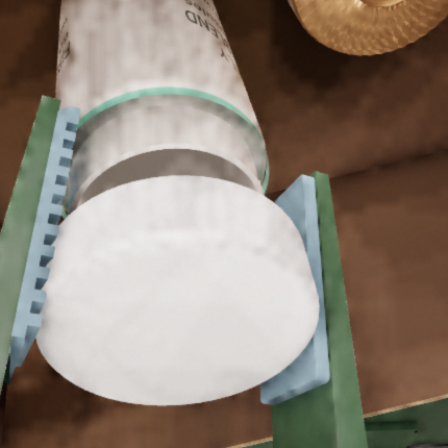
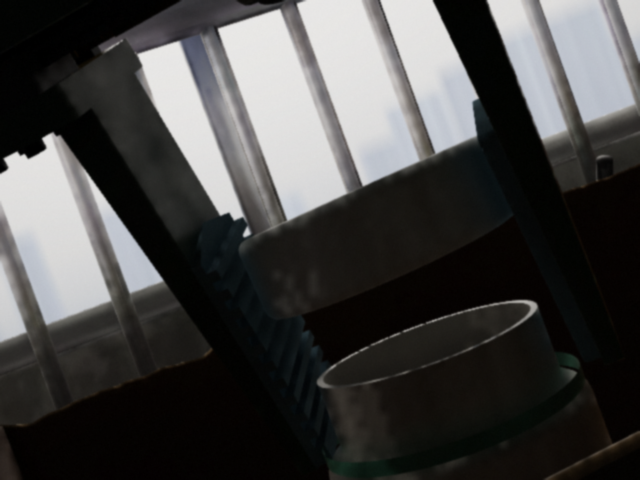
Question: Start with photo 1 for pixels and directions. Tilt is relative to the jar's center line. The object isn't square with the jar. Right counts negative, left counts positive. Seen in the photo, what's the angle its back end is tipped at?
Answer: 4°
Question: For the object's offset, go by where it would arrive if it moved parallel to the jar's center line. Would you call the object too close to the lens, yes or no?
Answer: Yes
